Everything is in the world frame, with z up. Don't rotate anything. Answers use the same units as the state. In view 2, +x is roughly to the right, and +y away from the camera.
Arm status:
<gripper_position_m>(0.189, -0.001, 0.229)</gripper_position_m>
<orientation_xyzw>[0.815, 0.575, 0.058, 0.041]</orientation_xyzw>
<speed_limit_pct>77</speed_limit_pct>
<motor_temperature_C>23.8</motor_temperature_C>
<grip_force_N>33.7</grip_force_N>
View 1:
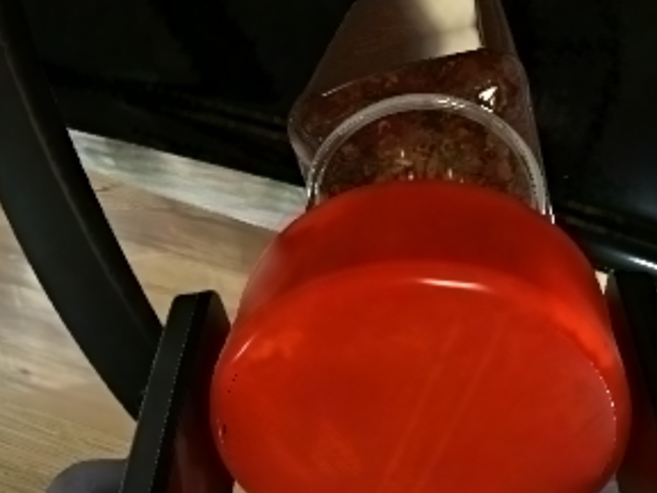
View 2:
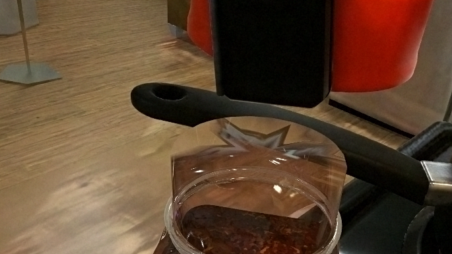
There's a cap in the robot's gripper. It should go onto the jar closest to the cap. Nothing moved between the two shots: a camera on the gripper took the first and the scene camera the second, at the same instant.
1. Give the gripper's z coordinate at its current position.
0.229 m
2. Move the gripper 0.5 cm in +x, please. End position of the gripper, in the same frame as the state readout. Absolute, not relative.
(0.194, -0.001, 0.229)
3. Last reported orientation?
[0.815, 0.575, 0.058, 0.041]
